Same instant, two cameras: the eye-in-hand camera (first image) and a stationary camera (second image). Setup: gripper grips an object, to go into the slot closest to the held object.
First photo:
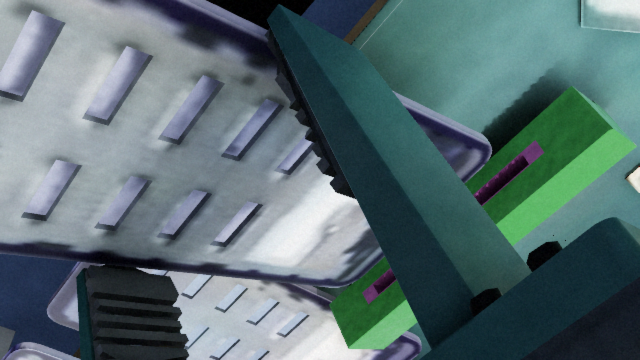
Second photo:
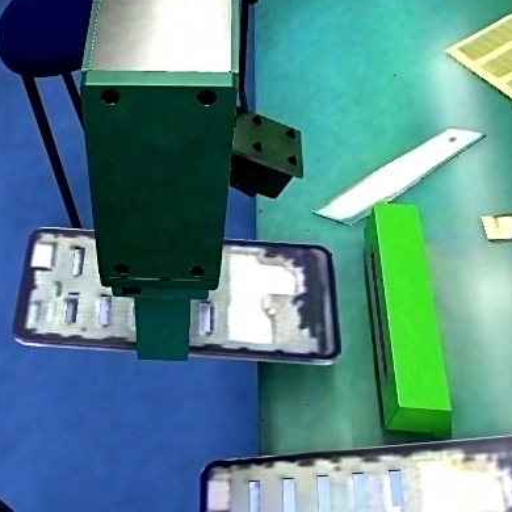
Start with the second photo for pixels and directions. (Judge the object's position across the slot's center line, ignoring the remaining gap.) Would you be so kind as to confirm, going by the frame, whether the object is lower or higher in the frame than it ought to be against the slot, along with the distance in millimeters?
Higher, 2.8 mm
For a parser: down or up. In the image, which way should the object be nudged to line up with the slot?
down
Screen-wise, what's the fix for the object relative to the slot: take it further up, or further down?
Take it further down on the screen.
